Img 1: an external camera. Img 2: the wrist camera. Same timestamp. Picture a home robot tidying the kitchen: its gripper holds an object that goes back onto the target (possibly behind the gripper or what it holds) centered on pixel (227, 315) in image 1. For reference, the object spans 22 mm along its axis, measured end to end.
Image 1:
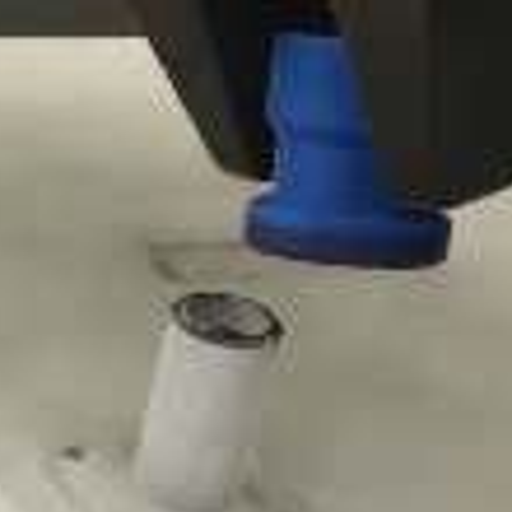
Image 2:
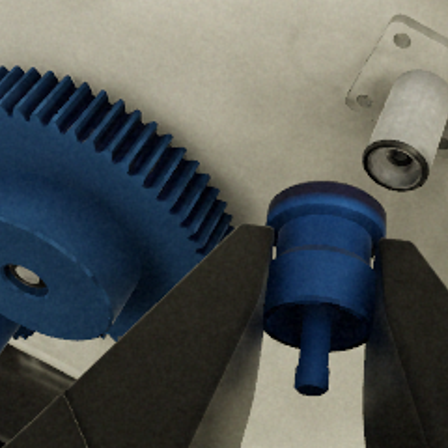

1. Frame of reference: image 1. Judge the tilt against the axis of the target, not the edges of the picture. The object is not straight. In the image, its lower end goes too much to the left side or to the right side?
right

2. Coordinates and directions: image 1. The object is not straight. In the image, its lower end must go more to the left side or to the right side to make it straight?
left

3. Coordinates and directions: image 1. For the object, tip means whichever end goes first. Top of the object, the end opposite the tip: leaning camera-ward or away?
Away

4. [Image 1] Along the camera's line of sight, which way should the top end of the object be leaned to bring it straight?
Toward the camera

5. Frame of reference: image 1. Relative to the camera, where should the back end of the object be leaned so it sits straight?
Toward the camera

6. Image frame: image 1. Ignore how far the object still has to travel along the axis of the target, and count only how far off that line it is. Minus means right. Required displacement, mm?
6.9 mm

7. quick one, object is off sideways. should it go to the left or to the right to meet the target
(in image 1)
to the left

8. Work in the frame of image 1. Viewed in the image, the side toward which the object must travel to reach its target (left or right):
Left

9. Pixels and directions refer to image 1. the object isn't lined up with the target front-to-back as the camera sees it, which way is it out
forward, toward the camera

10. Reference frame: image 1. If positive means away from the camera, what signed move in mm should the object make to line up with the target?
+1.0 mm
